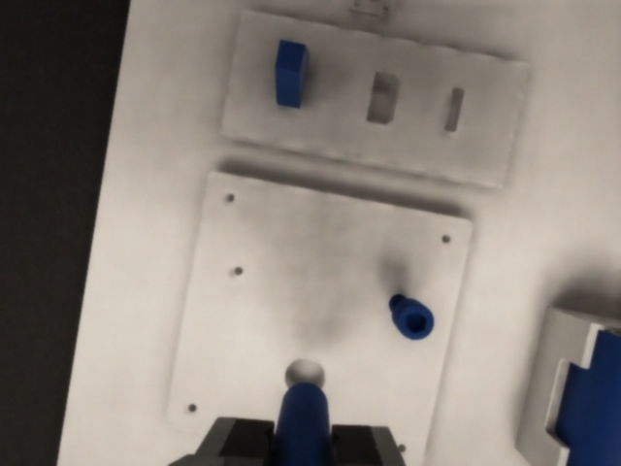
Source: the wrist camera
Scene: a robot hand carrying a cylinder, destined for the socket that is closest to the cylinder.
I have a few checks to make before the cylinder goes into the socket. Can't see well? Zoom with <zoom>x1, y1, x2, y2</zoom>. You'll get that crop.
<zoom>230, 296, 400, 466</zoom>
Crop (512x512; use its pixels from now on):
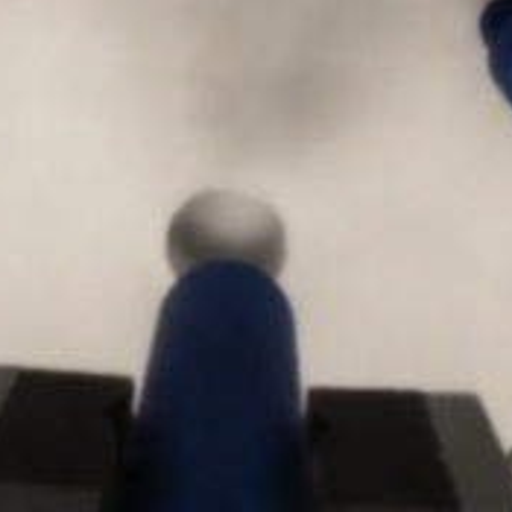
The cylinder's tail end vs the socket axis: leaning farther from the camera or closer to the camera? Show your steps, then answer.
If it were straight, the cylinder would be seen about 34° from end-on
It's seen about 27° from end-on
Its tail end leans 34 - 27 = 7° closer to the camera, so its leading end points farther from the camera
Answer: Closer
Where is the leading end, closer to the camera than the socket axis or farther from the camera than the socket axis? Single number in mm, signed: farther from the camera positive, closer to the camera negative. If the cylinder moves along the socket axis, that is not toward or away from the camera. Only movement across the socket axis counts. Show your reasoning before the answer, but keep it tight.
Leading end at [226, 329], socket at [226, 245]
Gap along the axis ≈ 21.3 mm
Pushed straight in, it lands at [230, 230]
Its miss has a component of 14.8 px closer to the camera
Scale that way ≈ 7.06 px/mm
Offset = 14.8 / 7.06 = 2.1 mm
Answer: -2.1
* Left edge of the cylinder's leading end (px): [156, 325]
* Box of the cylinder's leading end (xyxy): [156, 257, 295, 402]
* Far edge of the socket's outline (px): [223, 304]
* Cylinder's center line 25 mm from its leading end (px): [215, 483]
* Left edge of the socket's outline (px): [166, 242]
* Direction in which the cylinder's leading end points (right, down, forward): [0.02, 0.08, 1.00]
